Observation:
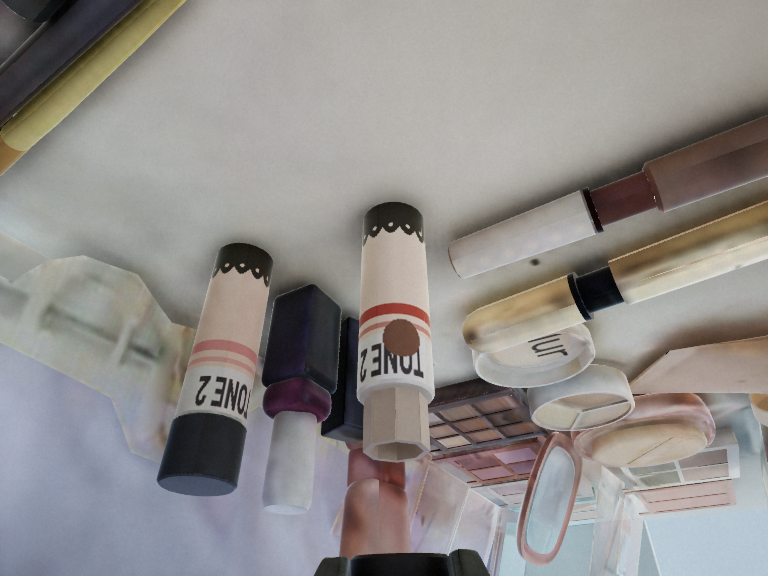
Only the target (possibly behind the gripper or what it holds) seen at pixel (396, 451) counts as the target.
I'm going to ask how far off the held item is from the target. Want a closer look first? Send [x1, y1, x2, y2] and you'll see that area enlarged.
[260, 316, 520, 576]
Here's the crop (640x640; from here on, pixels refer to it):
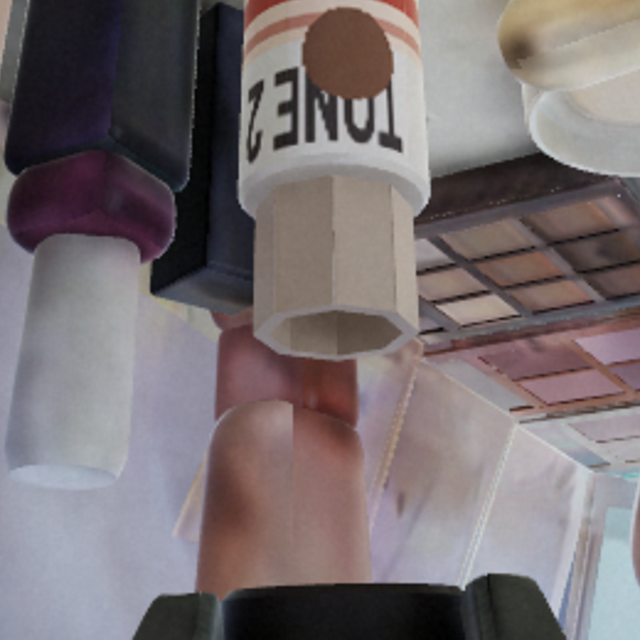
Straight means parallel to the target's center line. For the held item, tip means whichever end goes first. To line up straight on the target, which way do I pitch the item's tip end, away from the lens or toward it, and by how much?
Away from the lens, 6°
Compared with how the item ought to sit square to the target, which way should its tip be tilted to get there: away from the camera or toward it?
Away from the camera
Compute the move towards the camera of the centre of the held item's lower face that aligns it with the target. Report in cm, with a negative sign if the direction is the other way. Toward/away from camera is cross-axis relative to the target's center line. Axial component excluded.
-0.3
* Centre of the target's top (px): [336, 334]
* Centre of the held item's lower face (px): [344, 590]
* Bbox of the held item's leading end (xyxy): [220, 582, 468, 596]
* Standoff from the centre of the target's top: 2.2 cm
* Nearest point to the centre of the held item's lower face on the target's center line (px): [339, 596]
